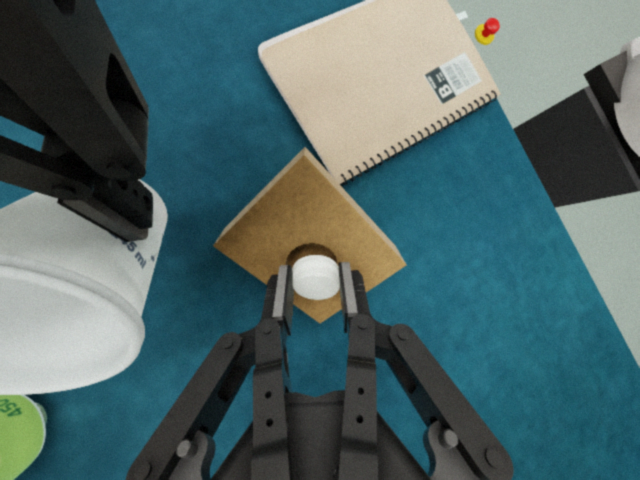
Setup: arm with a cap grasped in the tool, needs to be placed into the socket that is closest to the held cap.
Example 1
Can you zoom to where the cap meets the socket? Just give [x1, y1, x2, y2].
[250, 190, 360, 300]
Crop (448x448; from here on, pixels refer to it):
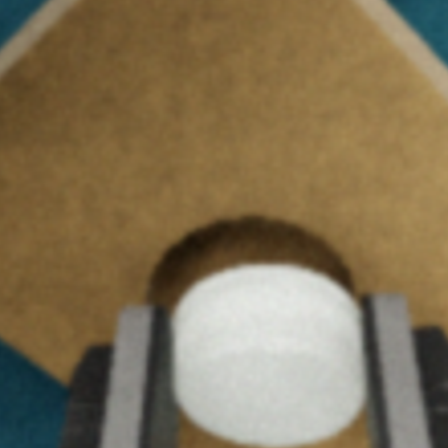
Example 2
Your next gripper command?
Tilt the cap's rear end 15 deg toward the camera, pivoting on its leading end. Move the cap 0.27 cm left. Then guide it straight in.
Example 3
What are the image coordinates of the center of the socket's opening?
(250, 307)
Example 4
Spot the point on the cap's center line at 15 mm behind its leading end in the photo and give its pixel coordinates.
(268, 399)
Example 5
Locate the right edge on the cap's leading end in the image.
(361, 321)
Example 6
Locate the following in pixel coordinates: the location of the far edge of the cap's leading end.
(268, 377)
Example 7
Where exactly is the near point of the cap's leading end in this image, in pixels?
(266, 260)
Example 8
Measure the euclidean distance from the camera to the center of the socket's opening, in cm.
17.1 cm
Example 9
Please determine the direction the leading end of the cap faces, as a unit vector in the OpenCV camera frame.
[-0.02, -0.71, 0.71]
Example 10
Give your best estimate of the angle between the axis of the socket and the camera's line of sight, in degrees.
36 deg
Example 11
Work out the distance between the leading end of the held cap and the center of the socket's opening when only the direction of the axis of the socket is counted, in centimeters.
0.54 cm
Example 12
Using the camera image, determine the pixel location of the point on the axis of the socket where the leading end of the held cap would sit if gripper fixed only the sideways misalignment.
(251, 327)
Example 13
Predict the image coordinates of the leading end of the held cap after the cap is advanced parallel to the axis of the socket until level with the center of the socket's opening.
(266, 303)
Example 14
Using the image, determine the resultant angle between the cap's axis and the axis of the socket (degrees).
15 deg
